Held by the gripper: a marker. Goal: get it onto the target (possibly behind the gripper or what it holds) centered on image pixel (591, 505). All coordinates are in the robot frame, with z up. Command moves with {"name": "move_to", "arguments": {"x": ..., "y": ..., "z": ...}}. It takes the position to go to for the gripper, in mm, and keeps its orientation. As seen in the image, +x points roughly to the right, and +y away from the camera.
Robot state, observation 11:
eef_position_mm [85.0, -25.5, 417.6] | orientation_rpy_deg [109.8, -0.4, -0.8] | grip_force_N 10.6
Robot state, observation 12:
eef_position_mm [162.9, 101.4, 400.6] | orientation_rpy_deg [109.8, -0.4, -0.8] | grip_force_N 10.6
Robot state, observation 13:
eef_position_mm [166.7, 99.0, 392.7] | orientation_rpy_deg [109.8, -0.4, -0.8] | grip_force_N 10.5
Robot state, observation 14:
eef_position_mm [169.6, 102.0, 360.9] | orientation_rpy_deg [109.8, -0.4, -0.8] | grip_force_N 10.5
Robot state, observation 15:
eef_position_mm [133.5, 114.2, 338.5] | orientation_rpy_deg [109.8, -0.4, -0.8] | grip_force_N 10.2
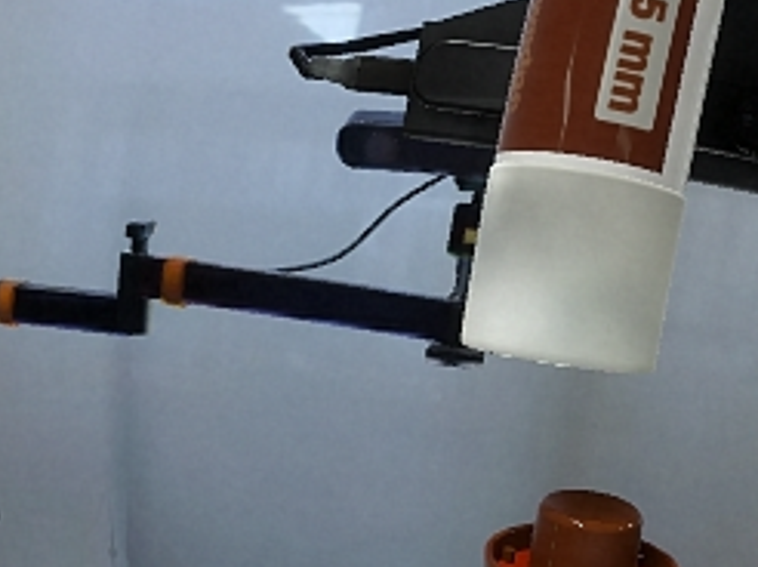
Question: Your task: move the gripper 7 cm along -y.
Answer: {"name": "move_to", "arguments": {"x": 133.5, "y": 44.2, "z": 338.5}}
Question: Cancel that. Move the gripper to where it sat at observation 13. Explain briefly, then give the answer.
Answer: Now at [133.5, 114.2, 338.5]
Move by [33.2, -15.2, 54.2]
x: 133.5 + 33.2 = 166.7
y: 114.2 - 15.2 = 99.0
z: 338.5 + 54.2 = 392.7
So: {"name": "move_to", "arguments": {"x": 166.7, "y": 99.0, "z": 392.7}}
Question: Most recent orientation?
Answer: [109.8, -0.4, -0.8]
